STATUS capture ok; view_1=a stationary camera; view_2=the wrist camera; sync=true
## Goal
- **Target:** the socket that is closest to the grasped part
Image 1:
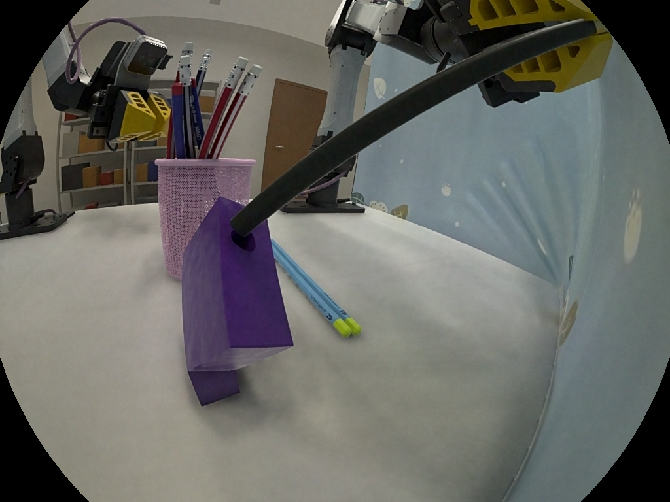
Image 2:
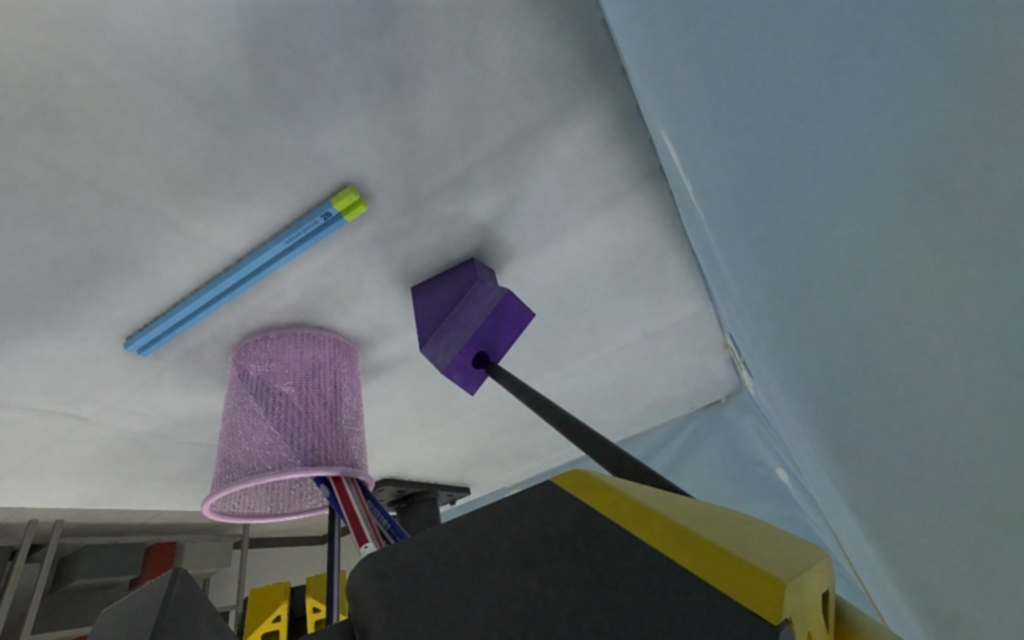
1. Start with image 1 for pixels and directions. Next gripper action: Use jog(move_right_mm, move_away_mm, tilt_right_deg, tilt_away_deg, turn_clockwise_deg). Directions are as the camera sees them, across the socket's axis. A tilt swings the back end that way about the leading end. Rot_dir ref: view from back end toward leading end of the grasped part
jog(3.9, 2.8, -7, -5, 0)

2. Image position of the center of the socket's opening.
(244, 238)

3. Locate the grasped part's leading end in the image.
(239, 226)

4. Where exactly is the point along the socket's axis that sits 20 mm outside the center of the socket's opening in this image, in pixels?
(280, 201)

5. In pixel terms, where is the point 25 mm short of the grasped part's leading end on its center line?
(298, 177)

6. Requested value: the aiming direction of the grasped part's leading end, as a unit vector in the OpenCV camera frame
[-0.81, 0.48, 0.34]

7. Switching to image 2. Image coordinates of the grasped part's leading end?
(491, 368)

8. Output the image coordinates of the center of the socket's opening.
(481, 360)

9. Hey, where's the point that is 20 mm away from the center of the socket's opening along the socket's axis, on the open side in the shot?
(497, 373)

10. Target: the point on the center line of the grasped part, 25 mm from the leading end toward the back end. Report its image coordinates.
(509, 381)

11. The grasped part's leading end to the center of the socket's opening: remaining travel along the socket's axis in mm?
4.9 mm

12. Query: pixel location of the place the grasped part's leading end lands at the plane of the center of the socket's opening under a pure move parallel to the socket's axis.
(487, 365)

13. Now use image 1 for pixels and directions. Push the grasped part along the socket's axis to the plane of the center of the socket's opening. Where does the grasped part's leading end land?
(231, 235)

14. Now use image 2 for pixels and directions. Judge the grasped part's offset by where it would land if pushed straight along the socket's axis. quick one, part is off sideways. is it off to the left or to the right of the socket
to the right
